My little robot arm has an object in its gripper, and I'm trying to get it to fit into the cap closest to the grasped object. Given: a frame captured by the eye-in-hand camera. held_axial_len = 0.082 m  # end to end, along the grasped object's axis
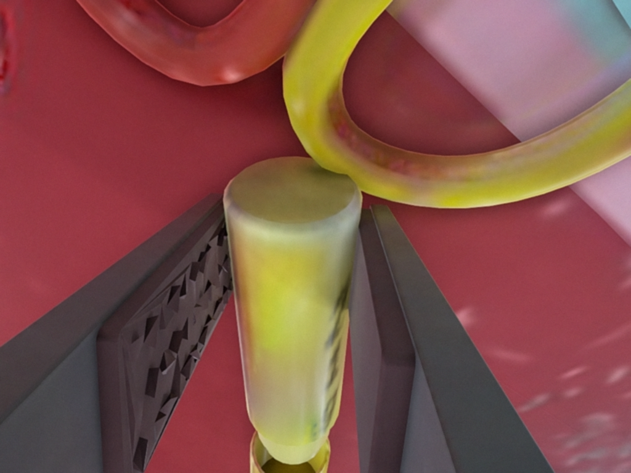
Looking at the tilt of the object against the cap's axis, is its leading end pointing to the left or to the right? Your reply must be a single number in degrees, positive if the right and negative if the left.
3
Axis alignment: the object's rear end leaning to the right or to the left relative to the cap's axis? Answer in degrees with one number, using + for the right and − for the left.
-3
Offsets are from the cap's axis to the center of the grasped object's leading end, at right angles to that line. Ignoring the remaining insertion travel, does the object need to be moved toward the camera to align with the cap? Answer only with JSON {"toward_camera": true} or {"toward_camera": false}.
{"toward_camera": false}
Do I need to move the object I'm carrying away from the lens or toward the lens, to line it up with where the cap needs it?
I need to move it away from the lens.
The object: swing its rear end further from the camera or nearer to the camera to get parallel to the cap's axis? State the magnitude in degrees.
further, 1°
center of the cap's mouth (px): (290, 447)
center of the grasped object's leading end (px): (293, 433)
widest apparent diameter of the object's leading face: 61 px
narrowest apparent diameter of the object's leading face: 58 px
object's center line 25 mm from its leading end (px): (293, 381)
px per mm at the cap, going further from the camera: 3.2
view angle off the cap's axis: 29°
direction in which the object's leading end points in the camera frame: [-0.03, 0.78, 0.62]
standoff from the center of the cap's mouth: 11.3 mm
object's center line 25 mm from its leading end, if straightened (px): (299, 380)
